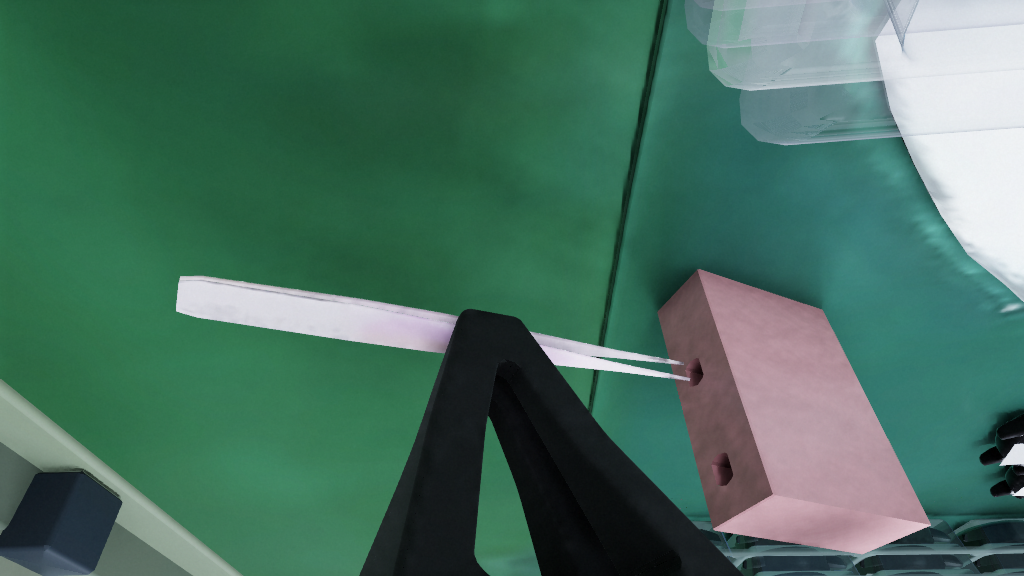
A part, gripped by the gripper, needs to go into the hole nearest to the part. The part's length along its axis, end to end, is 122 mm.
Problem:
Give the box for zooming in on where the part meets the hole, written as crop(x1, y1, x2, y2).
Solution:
crop(590, 300, 740, 450)
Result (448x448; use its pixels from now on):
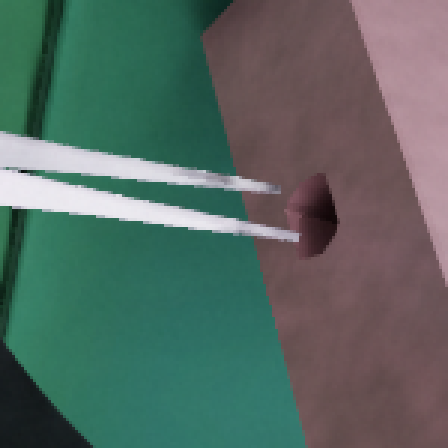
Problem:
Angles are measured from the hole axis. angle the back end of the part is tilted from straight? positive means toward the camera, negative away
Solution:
+5°
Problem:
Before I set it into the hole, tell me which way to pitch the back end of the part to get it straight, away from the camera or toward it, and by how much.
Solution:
Away from the camera by 5°
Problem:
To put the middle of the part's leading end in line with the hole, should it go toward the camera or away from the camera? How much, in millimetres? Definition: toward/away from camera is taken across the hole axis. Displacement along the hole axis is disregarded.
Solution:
Toward, 0.6 mm
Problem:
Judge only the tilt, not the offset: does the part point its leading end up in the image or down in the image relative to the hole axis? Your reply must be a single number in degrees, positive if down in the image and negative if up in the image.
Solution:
-5
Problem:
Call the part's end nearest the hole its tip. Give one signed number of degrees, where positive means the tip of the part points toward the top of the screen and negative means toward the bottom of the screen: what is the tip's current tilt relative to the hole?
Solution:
5
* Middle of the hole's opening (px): [311, 216]
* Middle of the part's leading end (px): [286, 212]
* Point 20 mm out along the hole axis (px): [124, 167]
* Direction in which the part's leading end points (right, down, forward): [0.89, 0.18, 0.41]
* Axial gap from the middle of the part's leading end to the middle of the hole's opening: 2.2 mm
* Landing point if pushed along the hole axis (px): [306, 218]
